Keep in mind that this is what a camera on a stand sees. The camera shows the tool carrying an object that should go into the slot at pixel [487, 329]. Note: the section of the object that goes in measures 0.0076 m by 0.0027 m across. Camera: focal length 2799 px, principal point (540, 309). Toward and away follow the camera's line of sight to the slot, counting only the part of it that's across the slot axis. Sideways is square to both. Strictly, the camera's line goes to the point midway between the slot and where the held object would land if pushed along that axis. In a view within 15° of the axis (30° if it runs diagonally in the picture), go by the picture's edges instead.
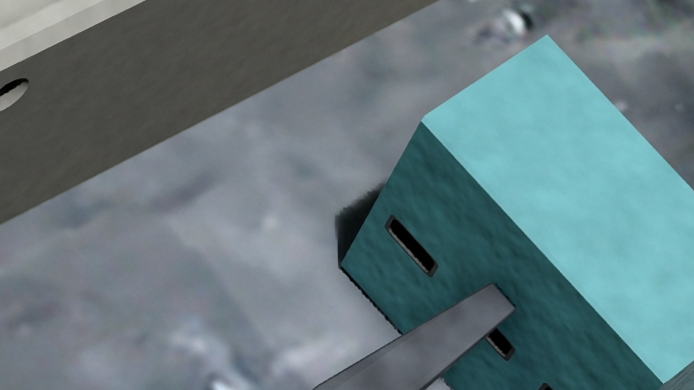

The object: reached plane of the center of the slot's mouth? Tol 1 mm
yes
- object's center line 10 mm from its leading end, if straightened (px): (451, 334)

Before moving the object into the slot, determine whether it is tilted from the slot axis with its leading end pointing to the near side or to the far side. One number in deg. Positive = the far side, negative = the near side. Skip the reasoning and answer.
-2

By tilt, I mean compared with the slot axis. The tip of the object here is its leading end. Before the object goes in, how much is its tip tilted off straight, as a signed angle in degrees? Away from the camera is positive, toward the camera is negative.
-2°
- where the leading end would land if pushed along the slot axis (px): (504, 295)

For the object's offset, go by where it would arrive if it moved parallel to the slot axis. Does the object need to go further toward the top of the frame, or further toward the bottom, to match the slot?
Further toward the bottom

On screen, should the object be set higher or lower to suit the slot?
lower
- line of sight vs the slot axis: 57°

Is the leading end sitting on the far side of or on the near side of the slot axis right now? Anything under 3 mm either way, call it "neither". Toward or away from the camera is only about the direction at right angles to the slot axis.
near side

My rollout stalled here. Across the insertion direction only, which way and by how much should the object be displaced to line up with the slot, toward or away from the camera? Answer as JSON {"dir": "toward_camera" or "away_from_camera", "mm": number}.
{"dir": "away_from_camera", "mm": 8}
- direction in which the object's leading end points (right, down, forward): [0.68, -0.50, 0.53]
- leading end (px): (503, 296)
